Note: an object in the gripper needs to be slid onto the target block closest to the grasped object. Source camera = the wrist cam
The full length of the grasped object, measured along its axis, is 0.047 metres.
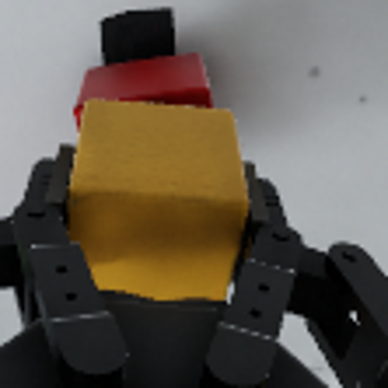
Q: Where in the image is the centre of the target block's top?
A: (151,162)
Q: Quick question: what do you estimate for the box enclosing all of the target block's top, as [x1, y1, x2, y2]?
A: [72, 88, 224, 228]
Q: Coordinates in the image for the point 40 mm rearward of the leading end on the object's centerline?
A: (152,244)
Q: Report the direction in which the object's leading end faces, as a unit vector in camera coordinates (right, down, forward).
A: [0.10, -0.65, 0.76]
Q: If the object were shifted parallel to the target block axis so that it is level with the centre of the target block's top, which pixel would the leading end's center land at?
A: (153,152)
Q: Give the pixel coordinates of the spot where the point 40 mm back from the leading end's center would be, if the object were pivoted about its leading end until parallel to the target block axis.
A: (154,222)
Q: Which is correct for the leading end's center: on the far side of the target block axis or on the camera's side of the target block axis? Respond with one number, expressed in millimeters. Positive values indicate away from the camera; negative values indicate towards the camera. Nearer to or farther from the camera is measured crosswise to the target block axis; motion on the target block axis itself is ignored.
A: -3.6
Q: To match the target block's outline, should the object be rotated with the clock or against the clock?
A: against
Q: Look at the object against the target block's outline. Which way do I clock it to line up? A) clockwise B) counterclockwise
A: B
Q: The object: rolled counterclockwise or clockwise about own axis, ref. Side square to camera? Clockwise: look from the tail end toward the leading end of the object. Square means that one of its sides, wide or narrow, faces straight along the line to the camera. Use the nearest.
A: Clockwise
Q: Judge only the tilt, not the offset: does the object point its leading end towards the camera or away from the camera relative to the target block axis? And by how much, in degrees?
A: Towards, 11°
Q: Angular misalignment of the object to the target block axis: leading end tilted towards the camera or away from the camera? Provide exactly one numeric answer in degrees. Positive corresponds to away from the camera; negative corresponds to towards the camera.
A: -11
